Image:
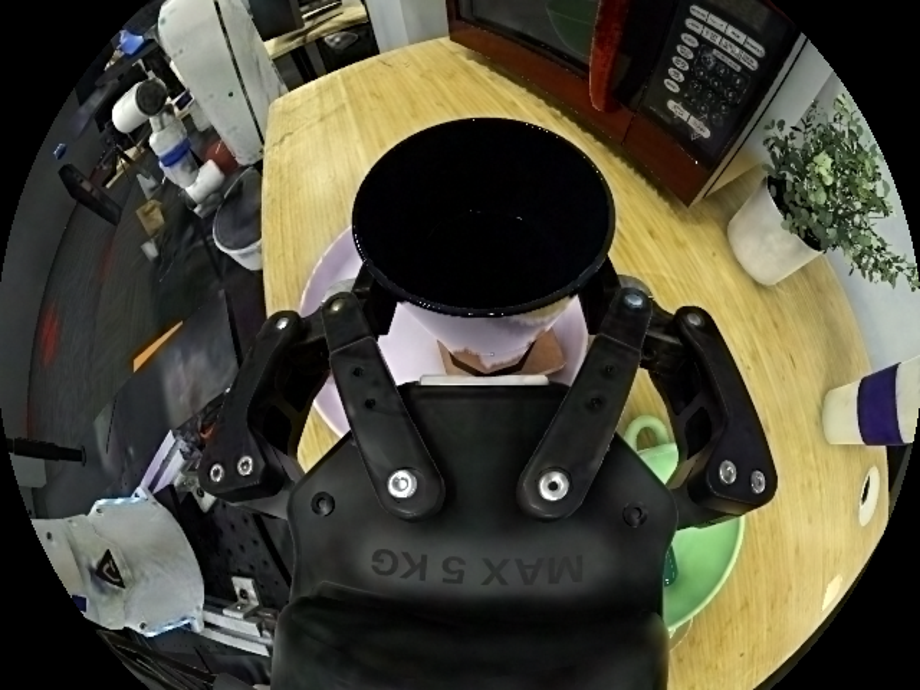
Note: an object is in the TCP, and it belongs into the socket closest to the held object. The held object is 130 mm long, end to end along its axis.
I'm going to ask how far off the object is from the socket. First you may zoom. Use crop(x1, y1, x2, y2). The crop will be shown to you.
crop(350, 140, 710, 500)
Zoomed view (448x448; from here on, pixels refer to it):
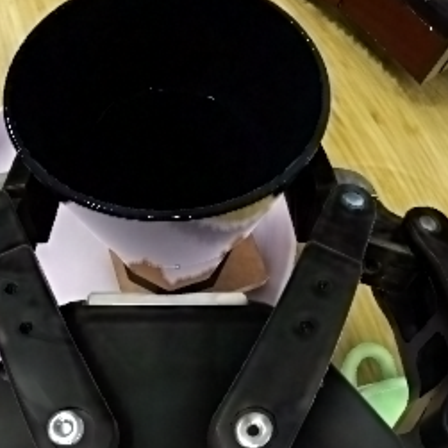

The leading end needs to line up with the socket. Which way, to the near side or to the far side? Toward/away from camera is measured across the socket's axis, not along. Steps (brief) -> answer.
Leading end at (173, 239), socket at (174, 242)
Gap along the axis ≈ 26.4 mm
Pushed straight in, it lands at (174, 253)
Its miss has a component of 11.0 px to the near side
Scale that way ≈ 1.63 px/mm
Offset = 11.0 / 1.63 = 6.7 mm
Answer: far side

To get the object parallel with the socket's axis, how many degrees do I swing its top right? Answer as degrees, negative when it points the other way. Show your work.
Leading end at (173, 239)
50 mm back along its center line: (171, 201)
If it were straight, that would be at (172, 202)
The difference has a component of 0.4 px left
At about 2.47 px/mm, that's 0.4 / 2.47 = 0.2 mm
Its top leans asin(0.2 / 50) = 0° that way
Answer: 0

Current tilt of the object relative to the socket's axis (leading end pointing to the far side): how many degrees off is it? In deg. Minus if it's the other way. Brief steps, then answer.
If it were straight, the object would be seen about 17° from end-on
It's seen about 18° from end-on
Its top leans 18 - 17 = 1° to the far side, so its leading end points to the near side
Answer: -1

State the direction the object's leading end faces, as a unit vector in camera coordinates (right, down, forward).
[0.10, 0.27, 0.96]

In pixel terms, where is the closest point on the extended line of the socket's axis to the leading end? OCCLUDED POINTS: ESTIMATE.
(174, 227)
